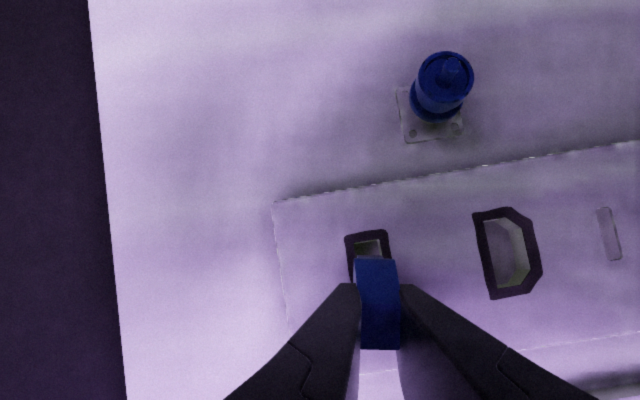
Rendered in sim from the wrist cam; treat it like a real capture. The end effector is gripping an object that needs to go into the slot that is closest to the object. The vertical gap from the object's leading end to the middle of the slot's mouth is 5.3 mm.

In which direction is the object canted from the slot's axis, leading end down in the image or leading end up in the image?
up

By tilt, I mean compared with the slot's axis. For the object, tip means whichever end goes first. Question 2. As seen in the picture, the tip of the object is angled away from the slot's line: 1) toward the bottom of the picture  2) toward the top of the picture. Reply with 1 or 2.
2

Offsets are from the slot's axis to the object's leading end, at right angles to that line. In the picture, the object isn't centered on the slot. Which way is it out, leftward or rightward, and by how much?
Leftward, 1.2 mm

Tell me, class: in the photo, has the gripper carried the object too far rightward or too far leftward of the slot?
It has carried it too far leftward.

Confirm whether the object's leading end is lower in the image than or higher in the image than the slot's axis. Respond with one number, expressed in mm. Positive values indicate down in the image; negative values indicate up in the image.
3.6

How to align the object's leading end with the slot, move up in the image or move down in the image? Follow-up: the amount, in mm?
3.6 mm up

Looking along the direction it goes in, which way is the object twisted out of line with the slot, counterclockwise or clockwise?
It's twisted 11° clockwise out of line.

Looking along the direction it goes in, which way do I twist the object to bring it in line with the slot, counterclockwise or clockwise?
Twist it 11° counterclockwise.

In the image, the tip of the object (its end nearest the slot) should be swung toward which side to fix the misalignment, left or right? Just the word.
right

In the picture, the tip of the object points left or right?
left

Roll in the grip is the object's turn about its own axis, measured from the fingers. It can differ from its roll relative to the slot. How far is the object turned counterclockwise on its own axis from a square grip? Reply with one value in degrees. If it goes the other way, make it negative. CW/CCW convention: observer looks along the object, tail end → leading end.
0

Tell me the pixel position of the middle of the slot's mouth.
[372, 275]

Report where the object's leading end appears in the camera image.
[369, 290]

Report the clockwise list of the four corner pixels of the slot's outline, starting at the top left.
[352, 242], [379, 238], [392, 309], [365, 314]

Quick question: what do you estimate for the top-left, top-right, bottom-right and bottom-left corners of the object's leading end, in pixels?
[357, 255], [382, 255], [380, 325], [355, 324]

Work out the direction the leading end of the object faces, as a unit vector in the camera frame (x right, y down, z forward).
[0.01, -0.10, 0.99]

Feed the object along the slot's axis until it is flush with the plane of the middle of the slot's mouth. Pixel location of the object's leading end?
[368, 289]
